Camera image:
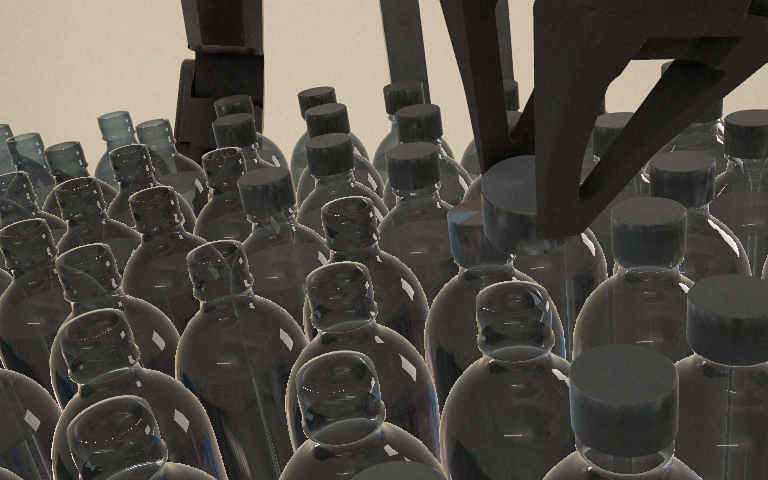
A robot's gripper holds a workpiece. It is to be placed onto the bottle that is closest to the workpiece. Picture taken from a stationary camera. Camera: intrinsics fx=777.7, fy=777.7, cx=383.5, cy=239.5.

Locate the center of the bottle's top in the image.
[512, 297]

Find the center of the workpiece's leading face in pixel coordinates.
[528, 224]

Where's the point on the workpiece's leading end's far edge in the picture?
[525, 196]

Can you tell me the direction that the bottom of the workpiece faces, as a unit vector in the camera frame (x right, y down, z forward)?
[0.15, 0.73, 0.66]

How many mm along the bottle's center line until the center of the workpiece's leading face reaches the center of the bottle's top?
29.2 mm

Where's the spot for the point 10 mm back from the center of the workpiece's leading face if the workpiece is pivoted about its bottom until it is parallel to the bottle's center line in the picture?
[526, 195]

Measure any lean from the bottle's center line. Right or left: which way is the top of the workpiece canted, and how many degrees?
Right, 2 degrees

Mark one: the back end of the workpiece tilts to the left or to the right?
right

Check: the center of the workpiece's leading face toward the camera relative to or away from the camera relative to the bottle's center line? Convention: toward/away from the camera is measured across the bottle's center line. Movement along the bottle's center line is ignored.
toward

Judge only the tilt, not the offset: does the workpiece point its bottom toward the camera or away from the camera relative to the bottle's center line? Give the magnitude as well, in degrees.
18° away

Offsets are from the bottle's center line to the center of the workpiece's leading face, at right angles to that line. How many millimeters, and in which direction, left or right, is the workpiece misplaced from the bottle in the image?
7.0 mm, right

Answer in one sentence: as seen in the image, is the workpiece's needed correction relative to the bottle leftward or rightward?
Its needed correction is leftward.
